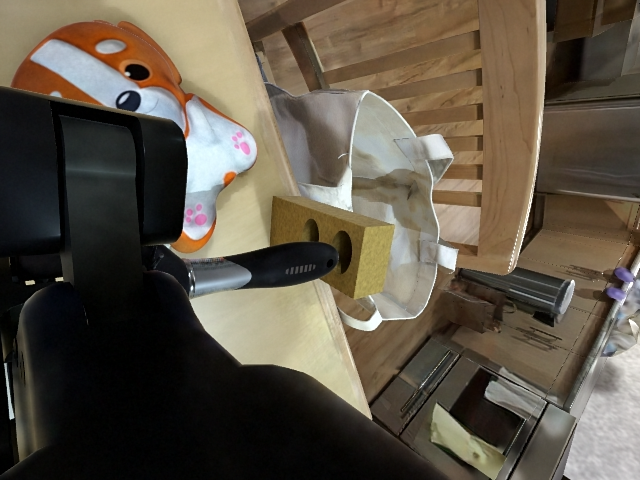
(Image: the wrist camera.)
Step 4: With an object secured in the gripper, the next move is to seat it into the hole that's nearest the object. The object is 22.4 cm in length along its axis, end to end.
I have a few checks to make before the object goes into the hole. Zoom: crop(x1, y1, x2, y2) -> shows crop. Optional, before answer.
crop(200, 150, 410, 360)
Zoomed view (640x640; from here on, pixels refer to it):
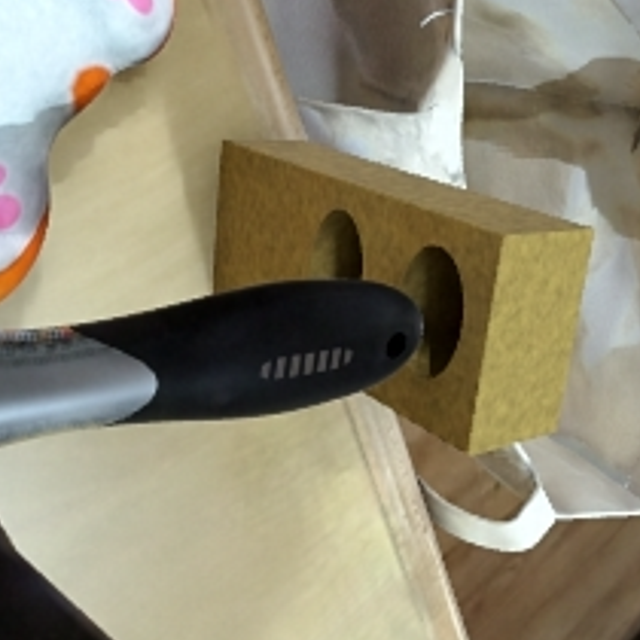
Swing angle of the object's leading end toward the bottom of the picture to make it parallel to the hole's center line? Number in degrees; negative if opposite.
0.2
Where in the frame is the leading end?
[418, 327]
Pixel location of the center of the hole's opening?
[429, 312]
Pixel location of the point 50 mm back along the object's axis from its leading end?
[249, 355]
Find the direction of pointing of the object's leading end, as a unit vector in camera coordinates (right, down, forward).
[0.75, -0.08, 0.65]
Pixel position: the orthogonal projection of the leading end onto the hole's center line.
[422, 313]
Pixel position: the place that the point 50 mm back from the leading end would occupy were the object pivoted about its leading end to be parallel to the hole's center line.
[245, 354]
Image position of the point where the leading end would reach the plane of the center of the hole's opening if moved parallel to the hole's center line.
[425, 326]
